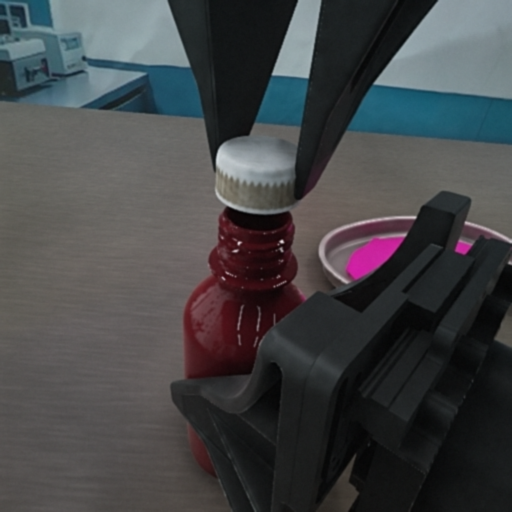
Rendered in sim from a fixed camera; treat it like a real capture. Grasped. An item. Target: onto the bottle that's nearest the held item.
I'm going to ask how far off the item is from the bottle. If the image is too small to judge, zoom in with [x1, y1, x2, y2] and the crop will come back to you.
[200, 130, 340, 270]
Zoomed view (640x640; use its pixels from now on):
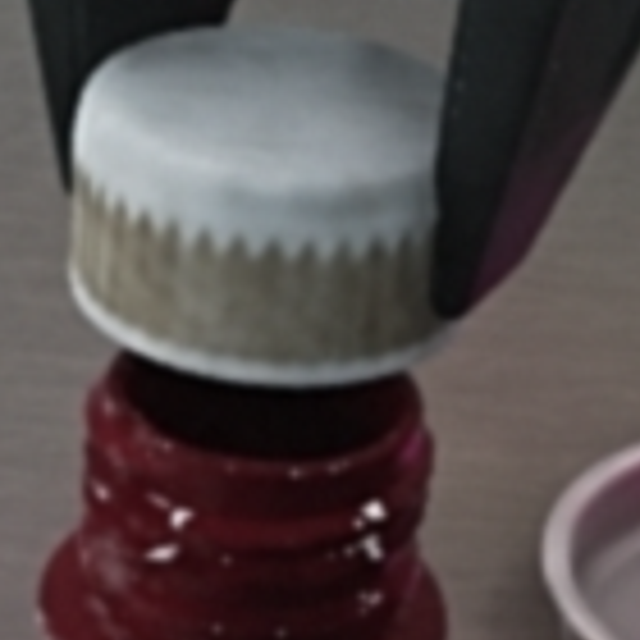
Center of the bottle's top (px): (265, 385)
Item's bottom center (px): (270, 285)
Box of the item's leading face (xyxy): [71, 198, 469, 388]
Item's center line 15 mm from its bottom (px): (287, 96)
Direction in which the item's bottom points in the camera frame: [-0.07, 0.80, 0.60]
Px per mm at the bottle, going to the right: 13.2
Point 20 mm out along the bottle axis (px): (289, 132)
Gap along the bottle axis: 5.7 mm
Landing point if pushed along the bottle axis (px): (264, 351)
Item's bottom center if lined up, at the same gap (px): (271, 317)
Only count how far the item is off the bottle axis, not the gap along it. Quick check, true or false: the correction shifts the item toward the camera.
True
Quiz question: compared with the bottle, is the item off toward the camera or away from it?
Away from it
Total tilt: 1 degree
